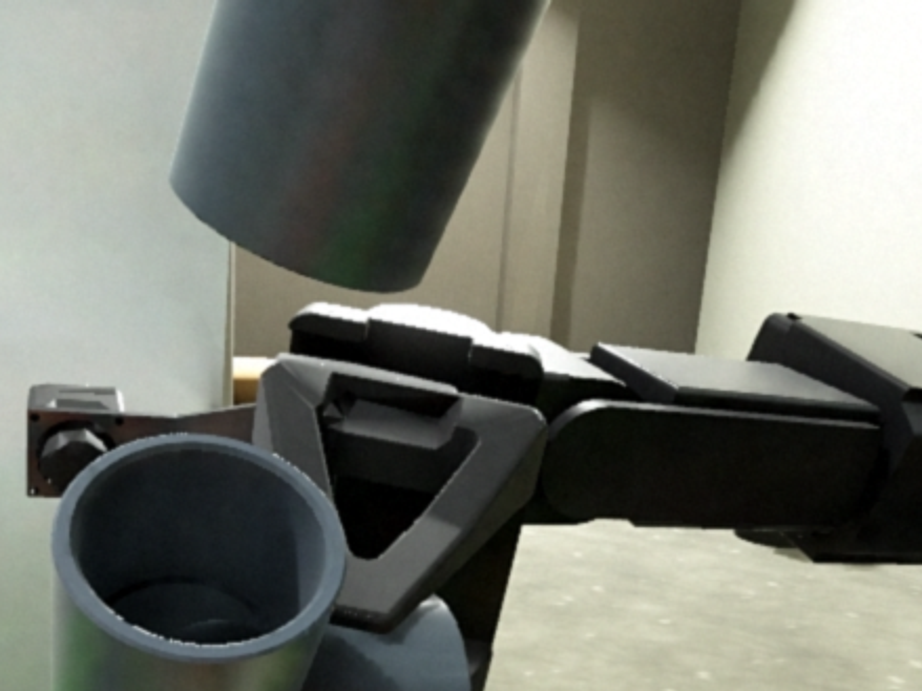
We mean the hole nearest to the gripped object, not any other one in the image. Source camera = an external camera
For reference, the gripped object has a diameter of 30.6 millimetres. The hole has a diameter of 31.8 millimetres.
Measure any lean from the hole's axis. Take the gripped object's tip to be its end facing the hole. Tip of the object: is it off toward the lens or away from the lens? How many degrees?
Toward the lens, 12°
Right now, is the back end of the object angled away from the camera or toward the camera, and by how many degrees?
Away from the camera, 12 degrees
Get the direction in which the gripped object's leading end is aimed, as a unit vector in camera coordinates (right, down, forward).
[-0.40, 0.76, 0.52]
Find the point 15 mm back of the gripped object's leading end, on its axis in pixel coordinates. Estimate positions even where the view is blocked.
(348, 93)
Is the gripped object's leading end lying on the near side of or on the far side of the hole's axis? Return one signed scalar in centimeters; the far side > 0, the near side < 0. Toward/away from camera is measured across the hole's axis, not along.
1.75
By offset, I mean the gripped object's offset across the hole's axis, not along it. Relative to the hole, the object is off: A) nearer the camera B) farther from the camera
B
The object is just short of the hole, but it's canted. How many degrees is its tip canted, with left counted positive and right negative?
+7°
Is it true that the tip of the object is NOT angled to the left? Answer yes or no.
no
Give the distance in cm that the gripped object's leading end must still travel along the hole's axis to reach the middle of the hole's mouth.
3.73 cm
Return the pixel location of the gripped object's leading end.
(300, 223)
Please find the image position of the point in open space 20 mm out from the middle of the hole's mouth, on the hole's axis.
(229, 426)
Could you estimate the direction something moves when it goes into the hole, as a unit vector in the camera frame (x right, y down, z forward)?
[-0.29, 0.65, 0.71]
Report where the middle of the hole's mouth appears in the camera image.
(207, 535)
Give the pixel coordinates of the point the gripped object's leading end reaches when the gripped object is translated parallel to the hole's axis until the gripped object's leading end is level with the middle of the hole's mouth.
(248, 447)
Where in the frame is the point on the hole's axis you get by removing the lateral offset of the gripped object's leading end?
(254, 305)
